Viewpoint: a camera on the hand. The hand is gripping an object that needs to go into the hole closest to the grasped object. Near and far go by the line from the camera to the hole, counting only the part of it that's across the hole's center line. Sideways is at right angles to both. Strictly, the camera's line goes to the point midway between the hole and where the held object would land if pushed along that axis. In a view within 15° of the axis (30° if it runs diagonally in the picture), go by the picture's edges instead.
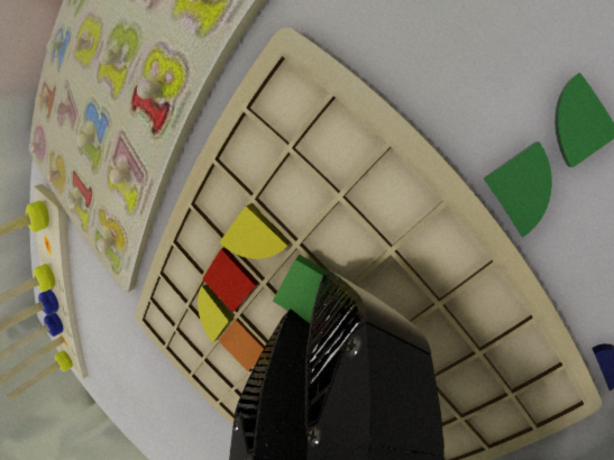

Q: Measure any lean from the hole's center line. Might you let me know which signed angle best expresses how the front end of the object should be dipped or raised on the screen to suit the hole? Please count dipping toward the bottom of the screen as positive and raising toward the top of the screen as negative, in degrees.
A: +11°

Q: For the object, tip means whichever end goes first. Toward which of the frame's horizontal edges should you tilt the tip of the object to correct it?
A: Toward the bottom edge

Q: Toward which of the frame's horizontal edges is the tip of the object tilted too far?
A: Toward the top edge

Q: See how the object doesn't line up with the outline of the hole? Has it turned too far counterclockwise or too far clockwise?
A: counterclockwise

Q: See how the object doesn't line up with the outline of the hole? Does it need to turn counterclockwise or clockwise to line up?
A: clockwise

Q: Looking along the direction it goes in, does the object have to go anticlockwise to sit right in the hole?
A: No

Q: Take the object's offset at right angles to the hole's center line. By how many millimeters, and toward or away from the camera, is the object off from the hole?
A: 8.2 mm toward the camera.

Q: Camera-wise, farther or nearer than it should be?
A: Nearer

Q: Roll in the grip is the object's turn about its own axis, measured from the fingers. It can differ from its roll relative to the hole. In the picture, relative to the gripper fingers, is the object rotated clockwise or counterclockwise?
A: It's rotated counterclockwise.
